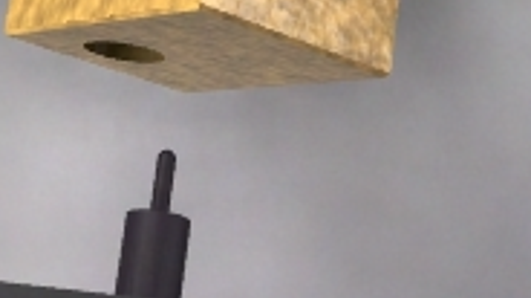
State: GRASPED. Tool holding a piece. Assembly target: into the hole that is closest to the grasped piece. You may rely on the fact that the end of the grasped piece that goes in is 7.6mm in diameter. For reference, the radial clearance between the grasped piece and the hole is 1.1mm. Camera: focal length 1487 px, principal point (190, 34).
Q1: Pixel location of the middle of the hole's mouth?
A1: (124, 52)
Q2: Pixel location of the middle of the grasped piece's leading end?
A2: (168, 149)
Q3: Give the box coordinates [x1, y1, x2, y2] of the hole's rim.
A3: [83, 41, 164, 62]
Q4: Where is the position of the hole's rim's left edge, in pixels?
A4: (83, 45)
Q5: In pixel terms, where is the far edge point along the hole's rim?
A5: (123, 60)
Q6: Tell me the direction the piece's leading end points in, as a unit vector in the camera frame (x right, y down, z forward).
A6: [0.13, -0.93, 0.35]
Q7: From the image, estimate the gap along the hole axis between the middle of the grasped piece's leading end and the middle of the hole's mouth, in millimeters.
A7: 10.7
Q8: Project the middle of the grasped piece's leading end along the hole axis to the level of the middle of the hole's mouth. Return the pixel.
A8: (181, 61)
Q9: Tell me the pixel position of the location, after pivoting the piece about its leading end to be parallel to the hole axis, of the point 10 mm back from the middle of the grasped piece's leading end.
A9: (155, 234)
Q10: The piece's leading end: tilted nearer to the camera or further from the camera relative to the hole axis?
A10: Further
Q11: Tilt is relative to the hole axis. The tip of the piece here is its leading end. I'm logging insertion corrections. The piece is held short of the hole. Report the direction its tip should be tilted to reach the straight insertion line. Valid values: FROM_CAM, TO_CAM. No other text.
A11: TO_CAM
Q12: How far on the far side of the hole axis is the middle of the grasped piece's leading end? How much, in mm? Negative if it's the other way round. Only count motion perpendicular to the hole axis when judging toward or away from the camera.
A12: 0.4
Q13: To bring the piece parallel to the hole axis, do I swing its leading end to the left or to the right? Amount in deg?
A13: 0 degrees
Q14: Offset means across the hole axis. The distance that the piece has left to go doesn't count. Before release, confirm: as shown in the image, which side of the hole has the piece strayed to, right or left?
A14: Right
